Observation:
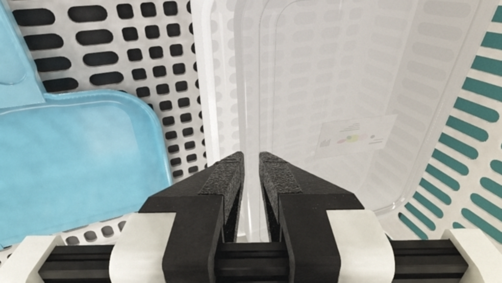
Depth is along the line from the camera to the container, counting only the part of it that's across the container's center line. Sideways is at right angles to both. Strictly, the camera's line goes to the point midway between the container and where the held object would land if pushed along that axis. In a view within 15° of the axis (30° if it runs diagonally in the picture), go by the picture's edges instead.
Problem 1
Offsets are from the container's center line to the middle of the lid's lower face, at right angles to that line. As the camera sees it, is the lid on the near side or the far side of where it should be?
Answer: the far side

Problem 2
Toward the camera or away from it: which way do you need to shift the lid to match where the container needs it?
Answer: Toward

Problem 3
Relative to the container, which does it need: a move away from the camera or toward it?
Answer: toward

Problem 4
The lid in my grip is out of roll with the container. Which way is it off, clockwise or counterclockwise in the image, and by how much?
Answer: Counterclockwise, by 2°.

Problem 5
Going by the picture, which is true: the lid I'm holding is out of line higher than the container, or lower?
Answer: higher

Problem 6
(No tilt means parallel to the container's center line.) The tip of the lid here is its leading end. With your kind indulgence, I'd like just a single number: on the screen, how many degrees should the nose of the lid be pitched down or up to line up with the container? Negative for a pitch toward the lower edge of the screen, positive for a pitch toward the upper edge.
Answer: -4°

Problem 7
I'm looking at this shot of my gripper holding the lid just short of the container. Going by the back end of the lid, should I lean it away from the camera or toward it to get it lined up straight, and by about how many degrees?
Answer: Away from the camera, 3°

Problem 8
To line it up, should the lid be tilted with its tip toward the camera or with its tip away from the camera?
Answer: Tilt it 3° with its tip toward the camera.

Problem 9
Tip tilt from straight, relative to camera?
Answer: 3° away from the camera.
